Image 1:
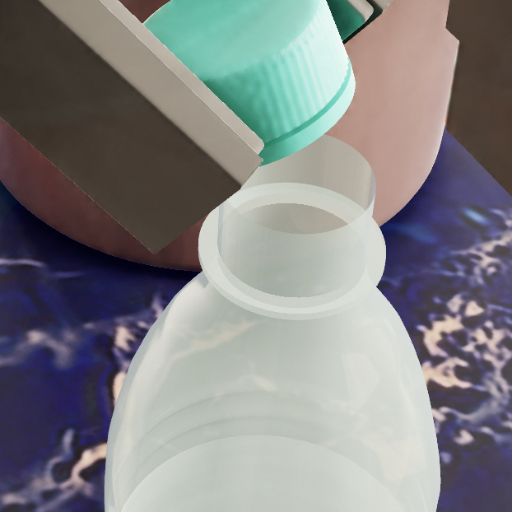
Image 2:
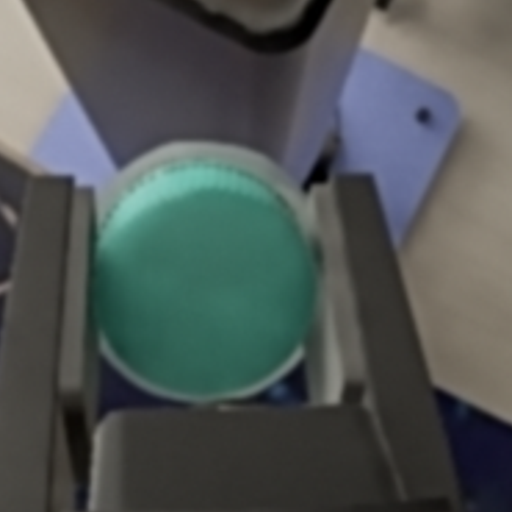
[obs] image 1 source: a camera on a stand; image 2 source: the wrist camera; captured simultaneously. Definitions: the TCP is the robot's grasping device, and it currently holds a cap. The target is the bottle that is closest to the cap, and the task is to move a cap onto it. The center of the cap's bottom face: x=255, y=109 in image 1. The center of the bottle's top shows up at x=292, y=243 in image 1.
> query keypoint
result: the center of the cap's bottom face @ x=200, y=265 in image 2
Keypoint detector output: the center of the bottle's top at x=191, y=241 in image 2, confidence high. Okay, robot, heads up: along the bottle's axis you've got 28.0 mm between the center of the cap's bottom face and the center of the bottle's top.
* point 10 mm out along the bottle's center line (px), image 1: x=296, y=200
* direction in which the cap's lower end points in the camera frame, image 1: [0.31, 0.77, 0.55]
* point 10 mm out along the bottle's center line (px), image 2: x=189, y=234
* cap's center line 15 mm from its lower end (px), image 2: x=205, y=293
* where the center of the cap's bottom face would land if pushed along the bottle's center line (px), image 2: x=206, y=281
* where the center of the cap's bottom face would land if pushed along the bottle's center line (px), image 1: x=246, y=235

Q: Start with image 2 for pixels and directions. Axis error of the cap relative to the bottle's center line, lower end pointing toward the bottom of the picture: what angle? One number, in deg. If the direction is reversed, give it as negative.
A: -22

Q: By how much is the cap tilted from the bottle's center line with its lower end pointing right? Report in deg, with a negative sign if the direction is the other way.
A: -5

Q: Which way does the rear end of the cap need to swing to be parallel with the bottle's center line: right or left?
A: left

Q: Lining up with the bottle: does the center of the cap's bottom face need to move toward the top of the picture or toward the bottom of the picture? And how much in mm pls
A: up, 7 mm

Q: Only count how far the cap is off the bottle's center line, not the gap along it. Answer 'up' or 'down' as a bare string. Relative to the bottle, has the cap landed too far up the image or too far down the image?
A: down

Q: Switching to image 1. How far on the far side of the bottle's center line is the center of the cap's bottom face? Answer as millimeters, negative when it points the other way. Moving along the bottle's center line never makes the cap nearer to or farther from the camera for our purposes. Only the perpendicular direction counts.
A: 1
